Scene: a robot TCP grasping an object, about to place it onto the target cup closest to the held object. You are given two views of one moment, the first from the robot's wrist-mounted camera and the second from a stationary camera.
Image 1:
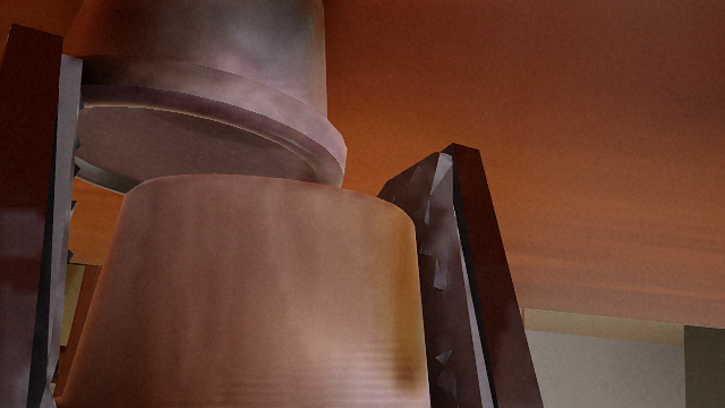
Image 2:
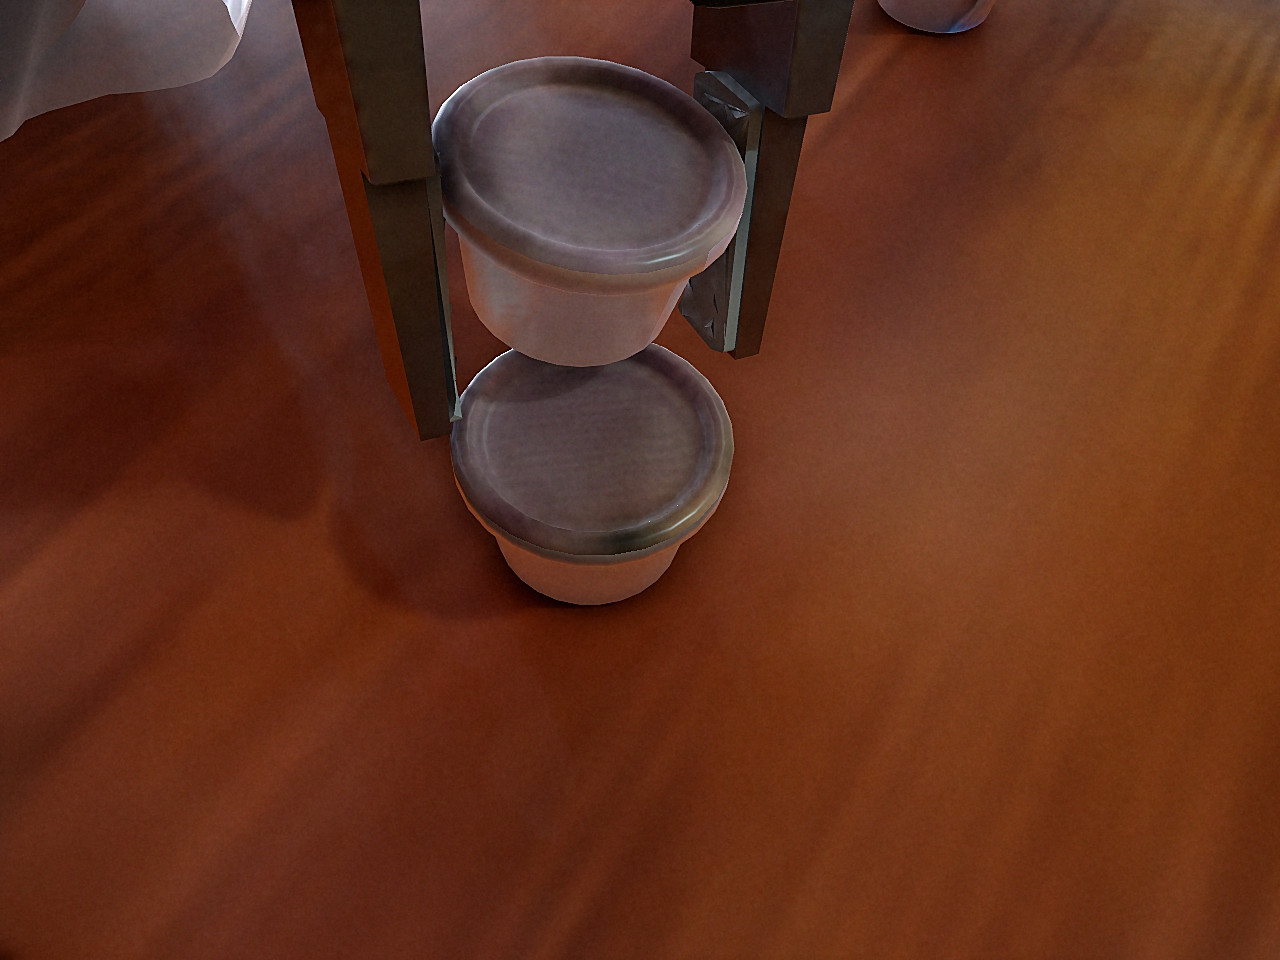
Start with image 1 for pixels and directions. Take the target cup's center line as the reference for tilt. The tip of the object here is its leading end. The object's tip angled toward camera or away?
toward
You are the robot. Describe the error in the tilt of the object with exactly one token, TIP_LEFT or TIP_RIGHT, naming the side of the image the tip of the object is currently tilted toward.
TIP_LEFT
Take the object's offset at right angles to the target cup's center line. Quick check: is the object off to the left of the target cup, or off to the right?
It's off to the right.
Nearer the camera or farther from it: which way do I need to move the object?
Farther from it.
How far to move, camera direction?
16.6 mm away from the camera.
